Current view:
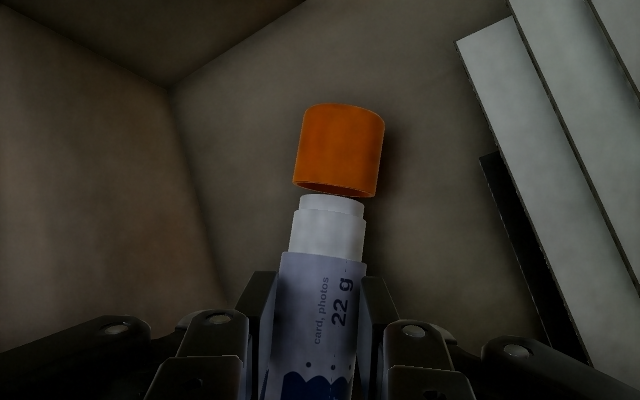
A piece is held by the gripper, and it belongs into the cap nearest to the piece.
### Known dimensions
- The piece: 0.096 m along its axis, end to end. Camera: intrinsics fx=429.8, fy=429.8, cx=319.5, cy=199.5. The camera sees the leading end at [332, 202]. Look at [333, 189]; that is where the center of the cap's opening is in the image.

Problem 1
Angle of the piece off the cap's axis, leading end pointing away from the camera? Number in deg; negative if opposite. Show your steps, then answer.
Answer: Leading end at [332, 202]
50 mm back along its center line: [309, 365]
If it were straight, that would be at [307, 360]
The difference has a component of 6.2 px towards the camera
At about 0.97 px/mm, that's 6.2 / 0.97 = 6.4 mm
Its back end leans asin(6.4 / 50) = 7° that way, so its leading end points away from the camera
Answer: 7
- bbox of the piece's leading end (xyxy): [300, 194, 364, 210]
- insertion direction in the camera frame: [0.16, -0.98, 0.08]
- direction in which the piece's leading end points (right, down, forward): [0.14, -0.97, 0.21]
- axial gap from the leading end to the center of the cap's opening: 4.1 mm
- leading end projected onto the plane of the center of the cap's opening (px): [334, 190]
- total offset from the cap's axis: 0.3 mm
